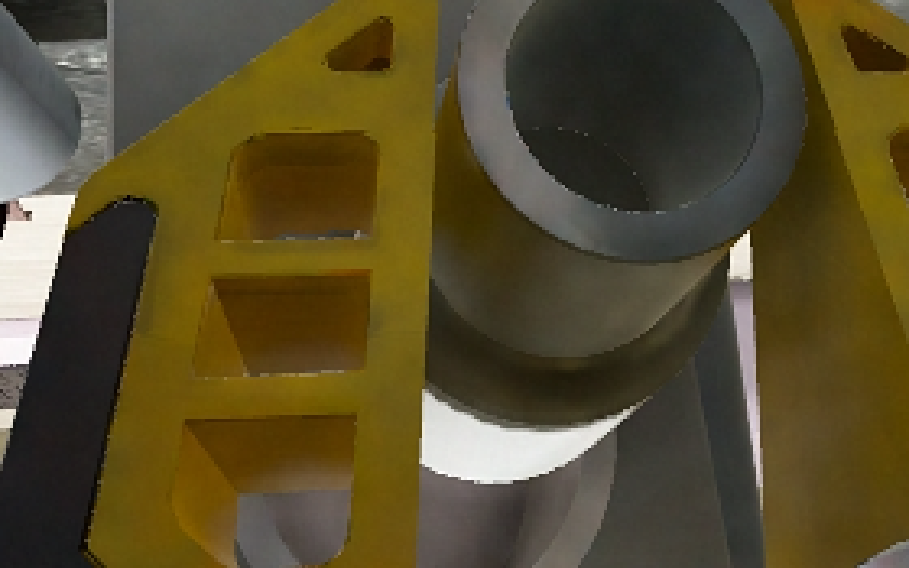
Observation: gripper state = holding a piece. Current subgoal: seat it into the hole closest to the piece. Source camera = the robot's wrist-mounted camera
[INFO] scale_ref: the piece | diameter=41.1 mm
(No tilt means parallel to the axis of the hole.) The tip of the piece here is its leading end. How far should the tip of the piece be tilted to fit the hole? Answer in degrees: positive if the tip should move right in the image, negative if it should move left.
-3°
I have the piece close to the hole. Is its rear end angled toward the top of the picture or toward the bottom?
Bottom
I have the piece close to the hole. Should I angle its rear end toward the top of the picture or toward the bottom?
Top
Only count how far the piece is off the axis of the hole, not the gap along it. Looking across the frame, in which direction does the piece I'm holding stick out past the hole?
To the right.
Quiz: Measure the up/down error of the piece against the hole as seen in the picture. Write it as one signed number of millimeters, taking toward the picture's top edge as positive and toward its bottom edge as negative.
+15.0 mm
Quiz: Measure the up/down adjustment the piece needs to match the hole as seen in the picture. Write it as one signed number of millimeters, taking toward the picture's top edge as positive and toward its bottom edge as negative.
-15.0 mm
